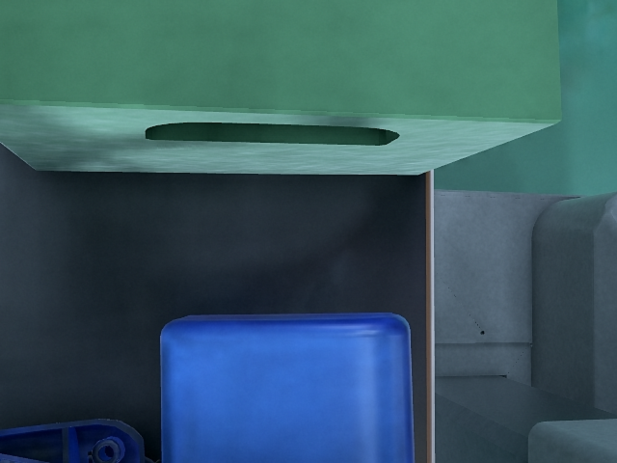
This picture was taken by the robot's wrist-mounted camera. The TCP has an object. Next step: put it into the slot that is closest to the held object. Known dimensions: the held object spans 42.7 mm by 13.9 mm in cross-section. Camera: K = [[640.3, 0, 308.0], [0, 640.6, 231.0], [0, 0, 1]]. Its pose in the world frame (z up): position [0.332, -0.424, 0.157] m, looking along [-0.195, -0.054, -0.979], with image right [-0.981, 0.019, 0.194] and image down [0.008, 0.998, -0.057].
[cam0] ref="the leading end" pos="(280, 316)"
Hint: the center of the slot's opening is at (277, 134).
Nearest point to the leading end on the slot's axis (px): (280, 316)
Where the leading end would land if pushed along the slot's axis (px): (277, 134)
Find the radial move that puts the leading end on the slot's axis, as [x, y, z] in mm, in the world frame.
[0.1, 0.0, -0.2]
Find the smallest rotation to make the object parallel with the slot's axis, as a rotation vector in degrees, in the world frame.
[0, 0, 0]
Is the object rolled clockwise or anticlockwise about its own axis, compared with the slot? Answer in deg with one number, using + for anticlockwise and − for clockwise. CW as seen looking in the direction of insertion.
22
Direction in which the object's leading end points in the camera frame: [-0.03, -1.00, 0.06]
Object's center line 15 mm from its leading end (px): (282, 406)
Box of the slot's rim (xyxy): [145, 122, 398, 145]
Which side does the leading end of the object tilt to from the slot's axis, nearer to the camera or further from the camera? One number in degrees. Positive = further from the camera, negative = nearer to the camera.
0
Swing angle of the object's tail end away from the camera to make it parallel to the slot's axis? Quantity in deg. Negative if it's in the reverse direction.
0
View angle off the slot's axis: 78°
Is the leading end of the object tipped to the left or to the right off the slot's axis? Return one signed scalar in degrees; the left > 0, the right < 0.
0
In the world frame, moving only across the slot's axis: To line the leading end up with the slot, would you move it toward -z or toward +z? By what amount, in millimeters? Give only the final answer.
0.2 mm -z
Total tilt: 0°
